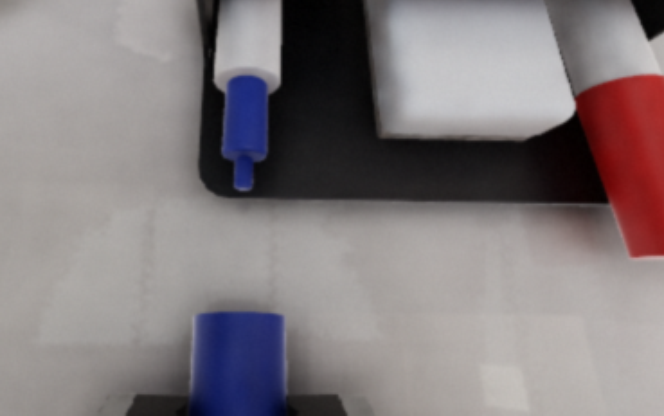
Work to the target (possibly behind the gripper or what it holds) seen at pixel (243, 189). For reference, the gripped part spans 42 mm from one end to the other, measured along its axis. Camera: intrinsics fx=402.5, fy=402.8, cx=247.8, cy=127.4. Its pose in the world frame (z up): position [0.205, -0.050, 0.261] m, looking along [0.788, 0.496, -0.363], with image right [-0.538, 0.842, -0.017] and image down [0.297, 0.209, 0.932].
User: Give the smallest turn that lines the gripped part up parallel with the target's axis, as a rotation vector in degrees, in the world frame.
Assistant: [-4, 8, 0]
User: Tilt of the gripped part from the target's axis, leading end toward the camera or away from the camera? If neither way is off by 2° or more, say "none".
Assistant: Away
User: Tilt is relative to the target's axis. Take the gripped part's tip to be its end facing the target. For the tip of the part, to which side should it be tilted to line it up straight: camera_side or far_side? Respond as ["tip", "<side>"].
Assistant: ["tip", "camera_side"]
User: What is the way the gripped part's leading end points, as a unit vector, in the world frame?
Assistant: [0.14, 0.07, -0.99]
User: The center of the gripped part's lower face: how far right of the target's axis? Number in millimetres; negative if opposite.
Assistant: 0
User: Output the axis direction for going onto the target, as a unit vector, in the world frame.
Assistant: [0.00, 0.00, -1.00]
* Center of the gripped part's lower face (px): (239, 316)
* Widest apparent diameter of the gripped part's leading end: 92 px
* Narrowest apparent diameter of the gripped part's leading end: 9 px
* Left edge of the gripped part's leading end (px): (193, 316)
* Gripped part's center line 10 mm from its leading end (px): (238, 373)
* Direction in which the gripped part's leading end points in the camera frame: [0.01, -0.86, 0.50]
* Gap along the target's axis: 27 mm
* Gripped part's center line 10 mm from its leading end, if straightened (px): (238, 372)
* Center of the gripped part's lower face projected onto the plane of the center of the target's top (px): (242, 187)
